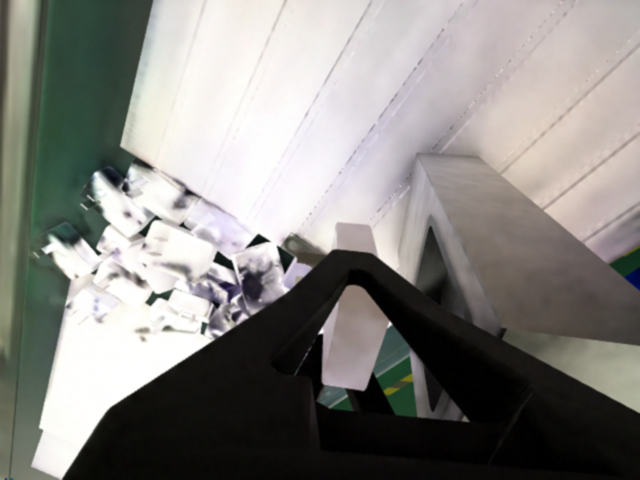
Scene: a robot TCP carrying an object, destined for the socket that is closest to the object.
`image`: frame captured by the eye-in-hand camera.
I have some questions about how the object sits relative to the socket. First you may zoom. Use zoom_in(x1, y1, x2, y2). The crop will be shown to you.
zoom_in(280, 130, 610, 460)
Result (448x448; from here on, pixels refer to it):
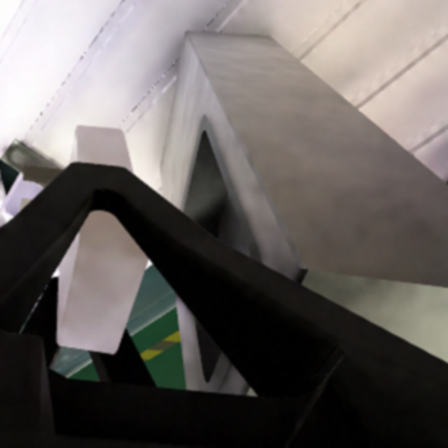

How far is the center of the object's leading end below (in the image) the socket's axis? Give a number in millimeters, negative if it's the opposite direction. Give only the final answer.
-0.5

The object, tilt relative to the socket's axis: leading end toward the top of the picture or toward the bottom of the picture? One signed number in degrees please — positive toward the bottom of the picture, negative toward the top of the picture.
0

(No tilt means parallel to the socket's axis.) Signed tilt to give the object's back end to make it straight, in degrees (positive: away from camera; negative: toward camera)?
+10°

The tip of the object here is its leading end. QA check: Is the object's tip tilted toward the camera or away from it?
The tip is tilted 10° away from the camera.

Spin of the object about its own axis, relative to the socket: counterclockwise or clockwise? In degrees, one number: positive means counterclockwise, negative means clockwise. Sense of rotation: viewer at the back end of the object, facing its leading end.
1

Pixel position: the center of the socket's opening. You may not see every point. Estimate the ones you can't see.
x=204, y=240

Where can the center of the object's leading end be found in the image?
x=119, y=228

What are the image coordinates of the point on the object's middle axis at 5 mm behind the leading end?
x=101, y=225

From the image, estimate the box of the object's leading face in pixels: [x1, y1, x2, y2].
[100, 124, 154, 361]

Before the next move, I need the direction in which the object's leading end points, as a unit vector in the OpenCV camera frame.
[0.99, 0.13, 0.03]

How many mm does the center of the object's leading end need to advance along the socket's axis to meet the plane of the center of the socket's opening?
23.0 mm

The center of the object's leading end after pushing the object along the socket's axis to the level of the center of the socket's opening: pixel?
x=204, y=238

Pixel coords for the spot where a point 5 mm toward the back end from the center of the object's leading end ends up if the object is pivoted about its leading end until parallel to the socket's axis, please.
x=101, y=225
